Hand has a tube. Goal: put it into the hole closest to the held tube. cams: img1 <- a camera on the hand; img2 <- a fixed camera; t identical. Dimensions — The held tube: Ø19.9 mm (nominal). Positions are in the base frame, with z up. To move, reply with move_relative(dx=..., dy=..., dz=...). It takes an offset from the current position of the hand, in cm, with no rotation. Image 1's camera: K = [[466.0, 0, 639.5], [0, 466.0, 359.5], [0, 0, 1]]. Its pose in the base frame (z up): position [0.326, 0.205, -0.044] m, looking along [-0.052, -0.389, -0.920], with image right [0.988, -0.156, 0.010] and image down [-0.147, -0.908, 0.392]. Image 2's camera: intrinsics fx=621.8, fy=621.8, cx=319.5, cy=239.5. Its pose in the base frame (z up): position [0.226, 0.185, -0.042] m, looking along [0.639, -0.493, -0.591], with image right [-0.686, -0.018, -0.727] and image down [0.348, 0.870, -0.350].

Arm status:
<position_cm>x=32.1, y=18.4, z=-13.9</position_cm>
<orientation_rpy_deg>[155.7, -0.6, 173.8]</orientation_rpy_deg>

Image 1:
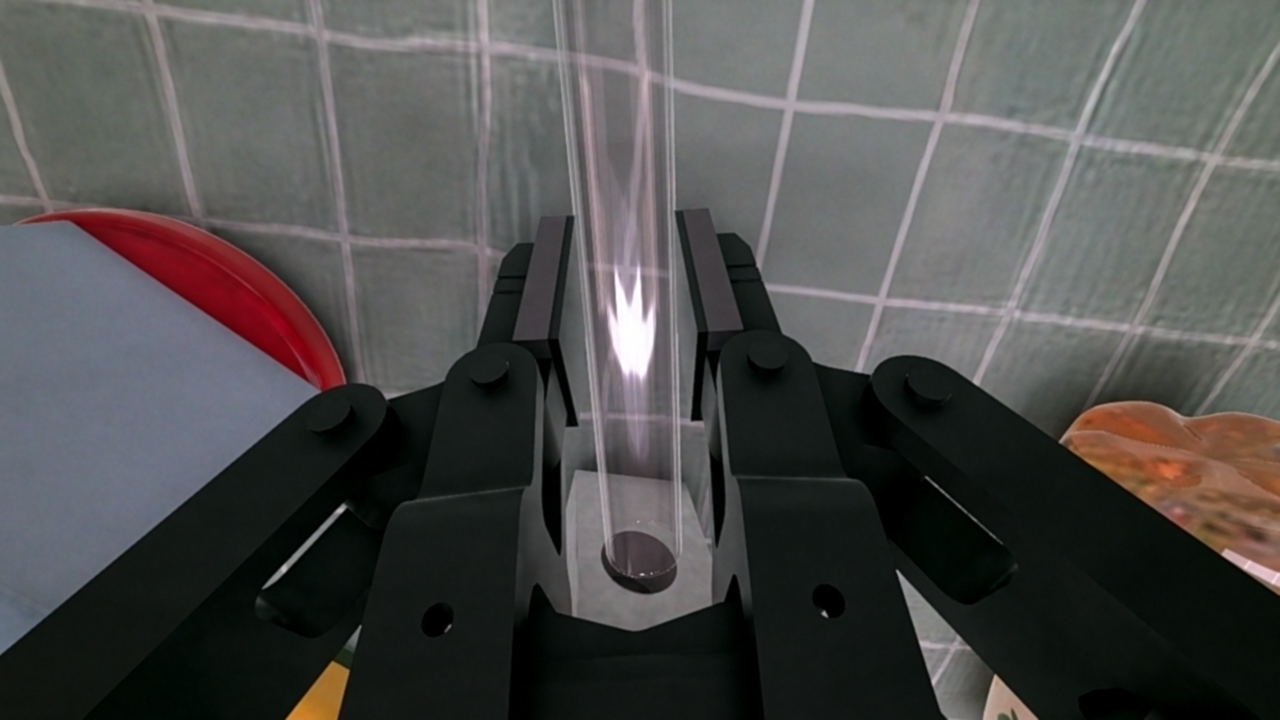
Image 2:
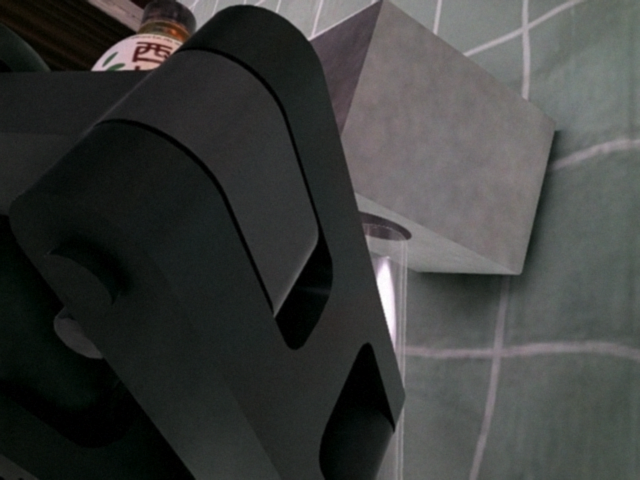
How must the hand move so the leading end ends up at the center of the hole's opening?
move_relative(dx=-0.2, dy=-0.3, dz=0.0)
